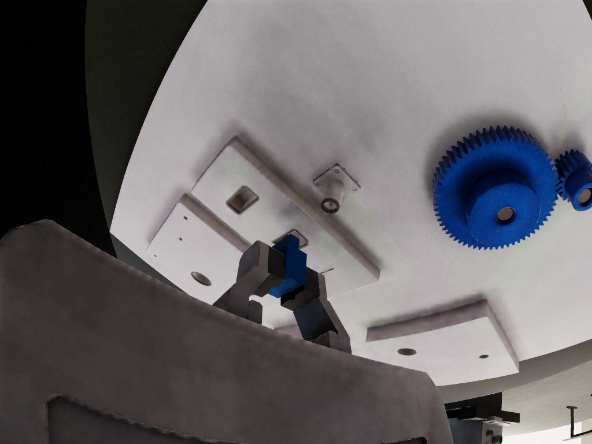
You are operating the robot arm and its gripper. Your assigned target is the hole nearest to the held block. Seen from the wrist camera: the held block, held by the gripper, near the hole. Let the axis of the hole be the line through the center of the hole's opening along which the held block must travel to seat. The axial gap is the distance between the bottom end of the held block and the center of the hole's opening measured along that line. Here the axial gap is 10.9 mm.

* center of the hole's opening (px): (290, 242)
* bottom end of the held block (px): (286, 244)
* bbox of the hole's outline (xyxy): [274, 230, 305, 252]
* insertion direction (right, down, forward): [0.30, -0.68, 0.67]
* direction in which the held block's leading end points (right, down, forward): [0.08, -0.74, 0.66]
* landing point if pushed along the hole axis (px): (292, 229)

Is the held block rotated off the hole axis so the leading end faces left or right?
left

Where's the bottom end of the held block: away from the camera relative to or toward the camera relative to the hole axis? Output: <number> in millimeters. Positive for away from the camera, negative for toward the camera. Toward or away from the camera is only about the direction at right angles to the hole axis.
-11.6

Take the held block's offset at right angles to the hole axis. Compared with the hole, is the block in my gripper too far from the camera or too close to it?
It's too close to the camera.

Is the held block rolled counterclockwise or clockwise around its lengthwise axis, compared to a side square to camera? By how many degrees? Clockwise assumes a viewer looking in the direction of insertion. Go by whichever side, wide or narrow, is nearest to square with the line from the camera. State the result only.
clockwise, 34 degrees
